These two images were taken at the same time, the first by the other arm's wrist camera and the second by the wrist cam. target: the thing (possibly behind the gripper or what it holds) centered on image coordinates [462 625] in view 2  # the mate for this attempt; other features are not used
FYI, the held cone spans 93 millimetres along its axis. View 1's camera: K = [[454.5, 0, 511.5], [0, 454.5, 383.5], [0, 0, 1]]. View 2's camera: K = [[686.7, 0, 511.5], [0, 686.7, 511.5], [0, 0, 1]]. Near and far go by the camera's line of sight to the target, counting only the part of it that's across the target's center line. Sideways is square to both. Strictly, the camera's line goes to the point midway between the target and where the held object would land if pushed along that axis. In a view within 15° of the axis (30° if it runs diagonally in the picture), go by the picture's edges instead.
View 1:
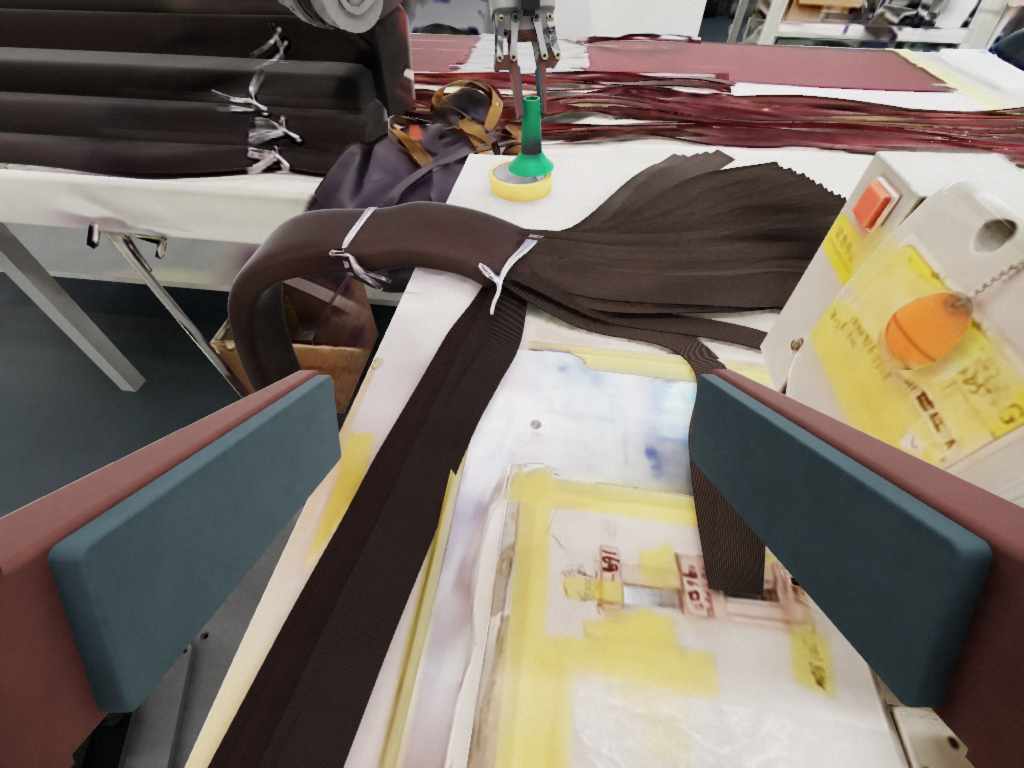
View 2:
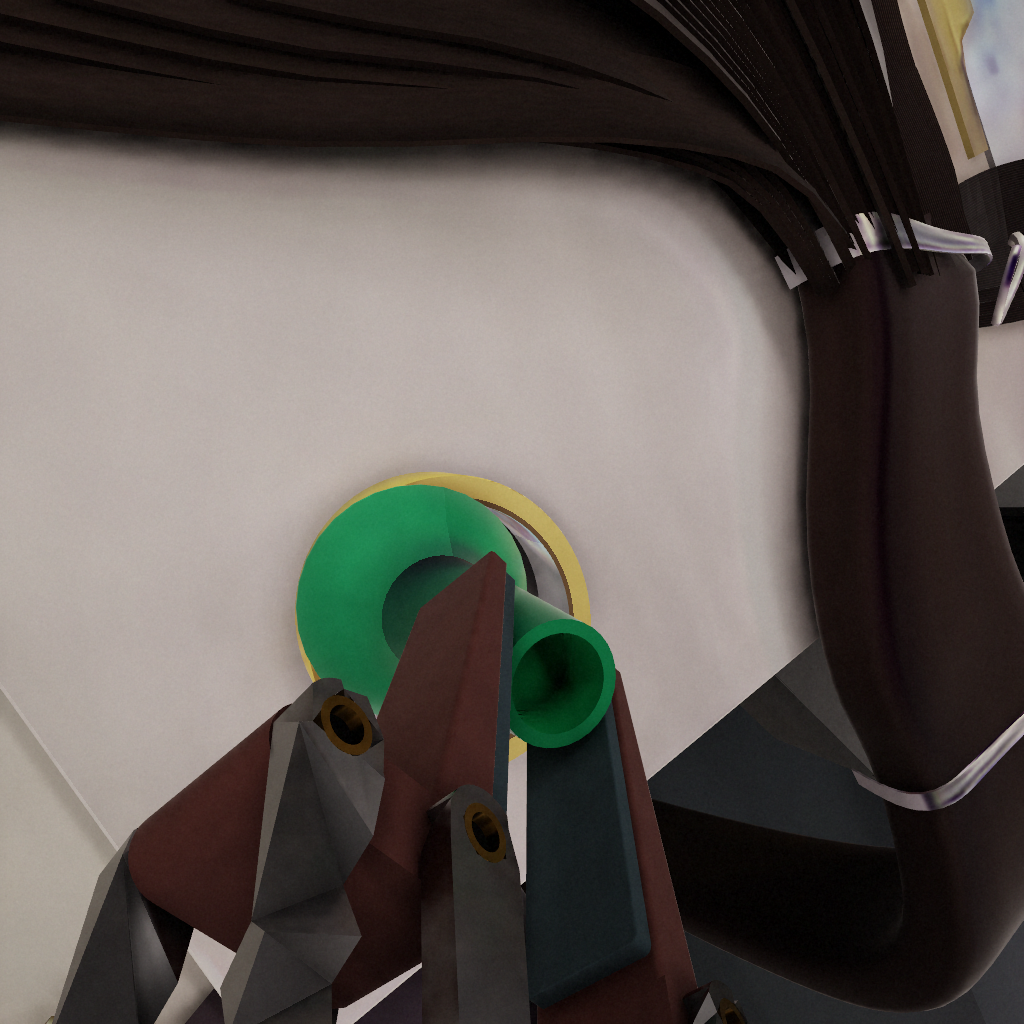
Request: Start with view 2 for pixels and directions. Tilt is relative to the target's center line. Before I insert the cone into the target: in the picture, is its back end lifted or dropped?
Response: Dropped
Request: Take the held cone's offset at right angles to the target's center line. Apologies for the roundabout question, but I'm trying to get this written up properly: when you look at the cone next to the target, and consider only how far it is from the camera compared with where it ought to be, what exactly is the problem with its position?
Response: It's too close to the camera
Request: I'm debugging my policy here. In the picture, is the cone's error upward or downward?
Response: Upward
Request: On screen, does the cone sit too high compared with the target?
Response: Yes
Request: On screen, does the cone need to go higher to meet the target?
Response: No
